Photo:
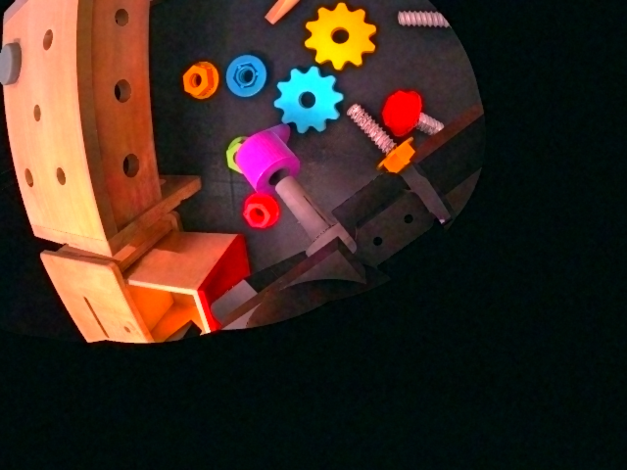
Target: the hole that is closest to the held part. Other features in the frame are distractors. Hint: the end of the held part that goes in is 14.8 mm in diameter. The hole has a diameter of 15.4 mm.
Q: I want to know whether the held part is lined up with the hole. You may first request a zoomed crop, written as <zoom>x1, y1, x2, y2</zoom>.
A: <zoom>240, 150, 340, 250</zoom>
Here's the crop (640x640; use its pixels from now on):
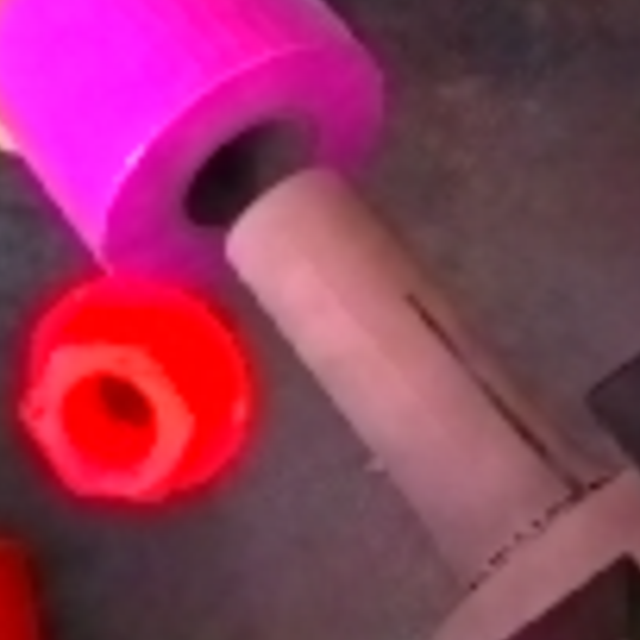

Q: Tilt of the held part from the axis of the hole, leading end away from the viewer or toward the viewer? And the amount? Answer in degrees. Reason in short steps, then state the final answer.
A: Leading end at (280, 213)
30 mm back along its center line: (460, 436)
If it were straight, that would be at (454, 430)
The difference has a component of 9.4 px away from the viewer
At about 3.48 px/mm, that's 9.4 / 3.48 = 2.7 mm
Its tail end leans asin(2.7 / 30) = 5° that way, so its leading end points toward the viewer
=> Toward, 5°

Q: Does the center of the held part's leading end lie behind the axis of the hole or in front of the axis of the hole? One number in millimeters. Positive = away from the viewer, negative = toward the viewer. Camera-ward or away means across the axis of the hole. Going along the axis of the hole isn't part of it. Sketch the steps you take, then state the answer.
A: Leading end at (280, 213), hole at (246, 173)
Gap along the axis ≈ 7.2 mm
Pushed straight in, it lands at (242, 165)
Its miss has a component of 8.9 px toward the viewer
Scale that way ≈ 4.79 px/mm
Offset = 8.9 / 4.79 = 1.9 mm
=> -1.9
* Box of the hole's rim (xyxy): [184, 118, 307, 227]
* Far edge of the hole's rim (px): (269, 201)
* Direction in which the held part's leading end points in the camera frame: [-0.61, -0.77, 0.20]
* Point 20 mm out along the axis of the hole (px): (355, 309)
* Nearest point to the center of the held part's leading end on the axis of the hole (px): (284, 221)
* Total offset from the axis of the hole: 1.9 mm
